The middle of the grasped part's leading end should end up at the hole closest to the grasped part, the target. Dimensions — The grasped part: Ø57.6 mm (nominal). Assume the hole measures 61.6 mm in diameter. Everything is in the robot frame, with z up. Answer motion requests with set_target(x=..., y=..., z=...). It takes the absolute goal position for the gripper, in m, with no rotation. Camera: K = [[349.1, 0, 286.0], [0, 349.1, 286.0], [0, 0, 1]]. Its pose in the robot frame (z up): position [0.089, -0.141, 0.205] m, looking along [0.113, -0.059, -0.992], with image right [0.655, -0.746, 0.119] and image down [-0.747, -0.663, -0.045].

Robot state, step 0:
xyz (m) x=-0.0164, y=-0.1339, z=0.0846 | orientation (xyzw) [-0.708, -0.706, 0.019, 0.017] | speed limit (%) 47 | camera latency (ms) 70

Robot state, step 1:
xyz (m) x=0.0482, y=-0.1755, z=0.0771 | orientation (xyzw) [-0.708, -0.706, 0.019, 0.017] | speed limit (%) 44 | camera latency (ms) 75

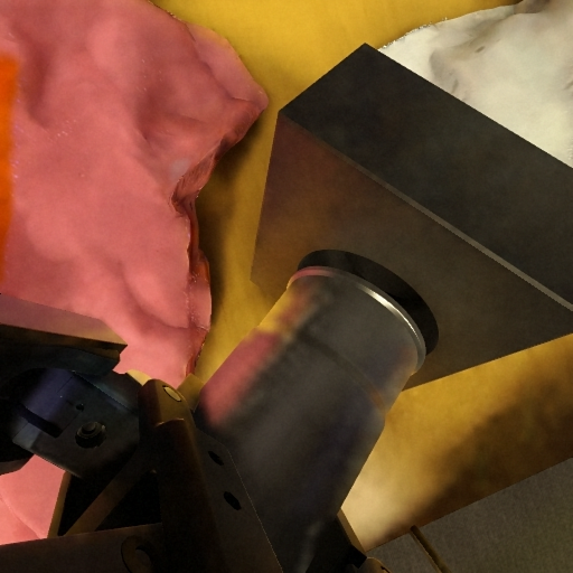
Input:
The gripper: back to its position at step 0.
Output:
set_target(x=-0.0164, y=-0.1339, z=0.0846)
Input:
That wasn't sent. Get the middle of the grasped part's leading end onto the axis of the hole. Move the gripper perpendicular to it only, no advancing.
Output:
set_target(x=0.0474, y=-0.1761, z=0.0748)
